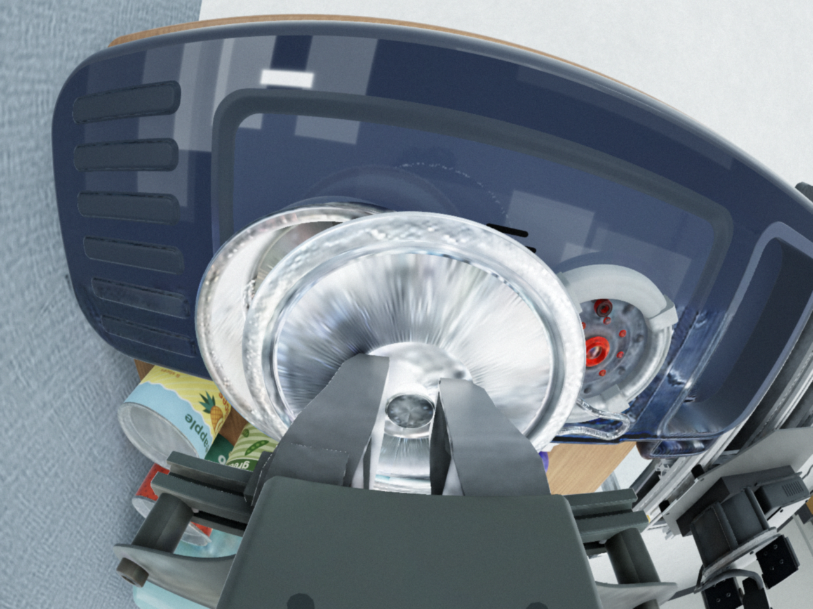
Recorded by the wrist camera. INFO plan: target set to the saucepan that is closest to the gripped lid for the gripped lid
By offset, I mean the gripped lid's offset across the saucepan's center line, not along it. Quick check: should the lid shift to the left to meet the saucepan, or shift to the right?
It should shift to the left.

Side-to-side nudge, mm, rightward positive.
-23.1 mm

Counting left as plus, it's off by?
-23.1 mm

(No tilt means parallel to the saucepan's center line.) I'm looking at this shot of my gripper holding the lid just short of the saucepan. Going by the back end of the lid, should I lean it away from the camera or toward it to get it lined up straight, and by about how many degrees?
Away from the camera, 3°

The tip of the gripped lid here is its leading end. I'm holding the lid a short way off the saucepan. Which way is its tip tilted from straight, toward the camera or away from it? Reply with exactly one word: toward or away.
away

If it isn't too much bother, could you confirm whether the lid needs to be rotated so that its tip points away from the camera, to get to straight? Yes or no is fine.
No
